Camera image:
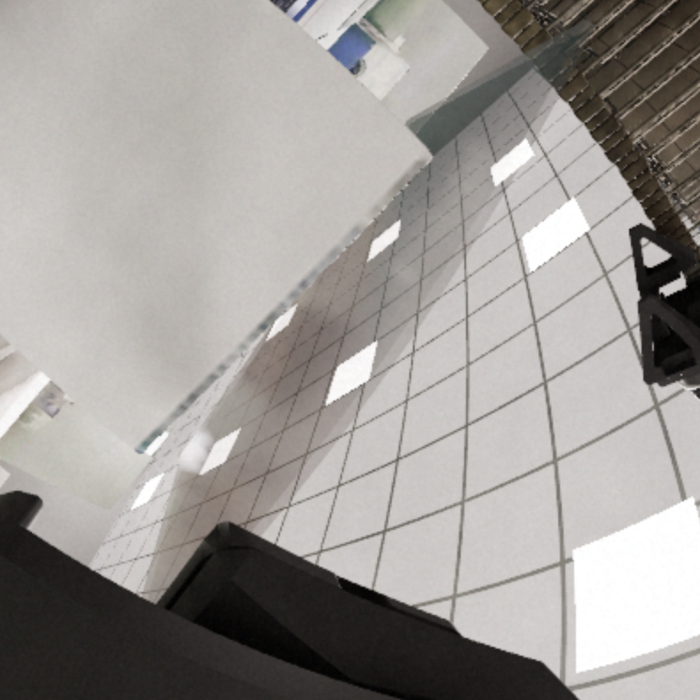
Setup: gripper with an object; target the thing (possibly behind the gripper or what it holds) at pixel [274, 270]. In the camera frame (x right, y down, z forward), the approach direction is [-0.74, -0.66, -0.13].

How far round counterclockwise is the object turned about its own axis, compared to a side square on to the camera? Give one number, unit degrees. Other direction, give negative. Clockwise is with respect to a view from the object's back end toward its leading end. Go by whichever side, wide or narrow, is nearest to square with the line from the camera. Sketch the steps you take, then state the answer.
Across its leading end, its midline runs from (158, 535) to (466, 85)
Square to the camera, that would run from (153, 553) to (452, 94)
So it's rolled about 7° counterclockwise
So: 7
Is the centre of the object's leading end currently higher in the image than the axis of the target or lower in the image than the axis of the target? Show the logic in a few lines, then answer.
Leading end at (308, 327), target at (274, 270)
Gap along the axis ≈ 23.7 mm
Pushed straight on, it lands at (264, 287)
Its miss has a component of 20.3 px down in the image
Scale that way ≈ 2.58 px/mm
Offset = 20.3 / 2.58 = 7.9 mm
So: Lower
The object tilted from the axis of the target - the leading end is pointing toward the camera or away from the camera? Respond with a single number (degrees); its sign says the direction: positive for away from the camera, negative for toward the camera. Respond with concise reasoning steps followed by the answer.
Leading end at (308, 327)
10 mm back along its center line: (329, 341)
If it were straight, that would be at (327, 343)
The difference has a component of 0.5 px toward the camera
At about 0.81 px/mm, that's 0.5 / 0.81 = 0.6 mm
Its back end leans asin(0.6 / 10) = 3° that way, so its leading end points away from the camera
So: 3
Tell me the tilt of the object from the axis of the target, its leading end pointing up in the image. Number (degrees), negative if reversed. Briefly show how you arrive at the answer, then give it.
Leading end at (308, 327)
10 mm back along its center line: (329, 341)
If it were straight, that would be at (327, 343)
The difference has a component of 3.8 px up in the image
At about 2.55 px/mm, that's 3.8 / 2.55 = 1.5 mm
Its back end leans asin(1.5 / 10) = 9° that way, so its leading end points down in the image
So: -9
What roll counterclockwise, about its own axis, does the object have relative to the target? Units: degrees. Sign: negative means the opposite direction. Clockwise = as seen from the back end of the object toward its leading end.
-7
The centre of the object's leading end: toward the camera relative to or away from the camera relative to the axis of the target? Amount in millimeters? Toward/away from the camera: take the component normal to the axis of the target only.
Hard to tell from this view: probably between 13.0 mm toward and 6.0 mm away. I'd look again from closer, or from another side.
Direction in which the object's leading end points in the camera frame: [-0.83, -0.55, -0.07]
